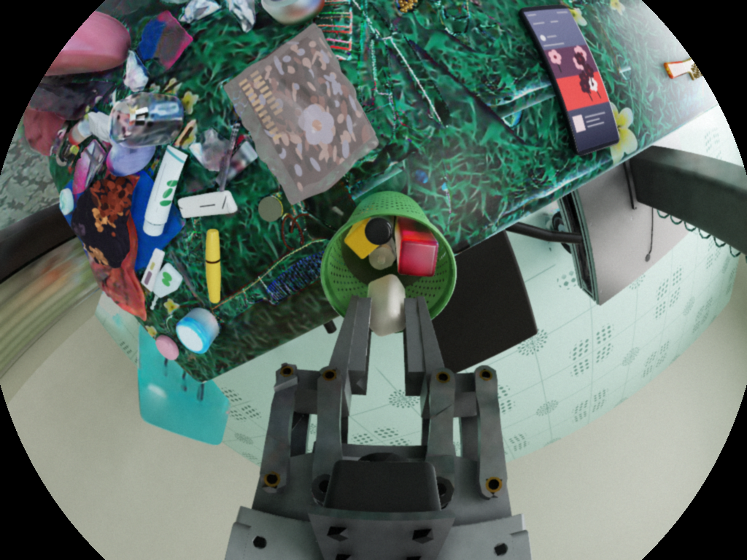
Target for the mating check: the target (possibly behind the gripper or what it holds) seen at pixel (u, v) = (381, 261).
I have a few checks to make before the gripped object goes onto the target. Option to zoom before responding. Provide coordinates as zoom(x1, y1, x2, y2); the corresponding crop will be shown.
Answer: zoom(330, 250, 430, 350)
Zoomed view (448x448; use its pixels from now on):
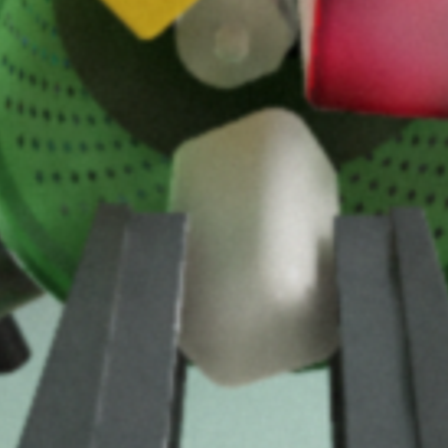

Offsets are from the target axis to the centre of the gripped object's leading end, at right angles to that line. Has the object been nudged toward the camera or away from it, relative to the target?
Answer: Away from it

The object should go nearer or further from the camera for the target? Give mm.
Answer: Nearer, 3.8 mm.

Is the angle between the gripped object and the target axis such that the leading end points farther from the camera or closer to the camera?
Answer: Closer

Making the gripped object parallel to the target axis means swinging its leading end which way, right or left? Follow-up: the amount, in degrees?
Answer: Right, 1 deg

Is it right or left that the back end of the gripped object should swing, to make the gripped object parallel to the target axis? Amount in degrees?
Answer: Left, 1 deg

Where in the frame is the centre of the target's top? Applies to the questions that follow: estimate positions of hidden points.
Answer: (231, 51)

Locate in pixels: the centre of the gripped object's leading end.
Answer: (255, 170)

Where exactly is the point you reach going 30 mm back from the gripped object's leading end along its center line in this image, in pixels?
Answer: (254, 319)

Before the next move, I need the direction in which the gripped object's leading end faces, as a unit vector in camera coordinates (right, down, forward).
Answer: [0.04, -0.64, 0.77]

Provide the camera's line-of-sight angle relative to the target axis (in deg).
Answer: 23 deg

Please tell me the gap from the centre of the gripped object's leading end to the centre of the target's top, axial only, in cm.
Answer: 3.70 cm

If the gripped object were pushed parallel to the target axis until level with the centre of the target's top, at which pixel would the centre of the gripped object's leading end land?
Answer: (257, 71)
